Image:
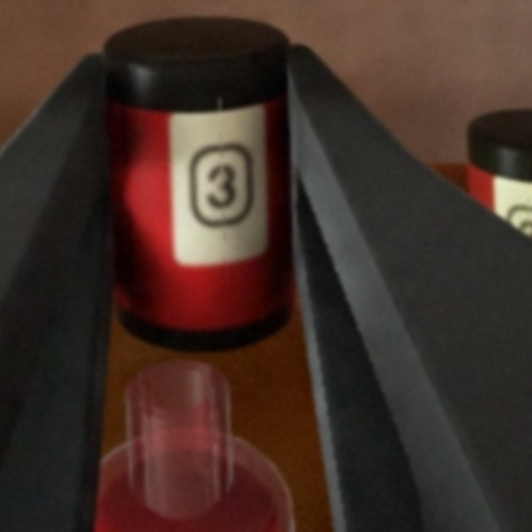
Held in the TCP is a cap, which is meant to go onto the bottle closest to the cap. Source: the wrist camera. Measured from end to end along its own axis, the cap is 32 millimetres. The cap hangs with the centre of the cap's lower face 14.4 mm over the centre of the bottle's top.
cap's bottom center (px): (205, 299)
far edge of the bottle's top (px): (176, 360)
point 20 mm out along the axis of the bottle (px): (170, 231)
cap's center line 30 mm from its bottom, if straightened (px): (194, 48)
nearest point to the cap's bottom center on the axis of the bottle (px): (172, 275)
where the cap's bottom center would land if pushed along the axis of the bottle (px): (210, 419)

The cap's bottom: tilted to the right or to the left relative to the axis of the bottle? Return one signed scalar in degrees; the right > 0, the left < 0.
-0.4

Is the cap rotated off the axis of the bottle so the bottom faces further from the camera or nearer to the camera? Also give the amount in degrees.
further, 2.8°

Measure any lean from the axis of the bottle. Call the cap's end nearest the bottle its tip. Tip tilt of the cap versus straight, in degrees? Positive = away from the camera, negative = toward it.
+2.8°

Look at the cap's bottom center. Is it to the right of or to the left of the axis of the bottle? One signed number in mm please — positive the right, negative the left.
3.9

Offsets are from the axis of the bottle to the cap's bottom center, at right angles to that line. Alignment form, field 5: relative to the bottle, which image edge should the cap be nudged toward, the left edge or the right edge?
Left edge

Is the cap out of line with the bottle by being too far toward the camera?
Yes

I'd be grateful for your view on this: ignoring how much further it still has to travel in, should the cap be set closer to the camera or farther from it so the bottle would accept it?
farther
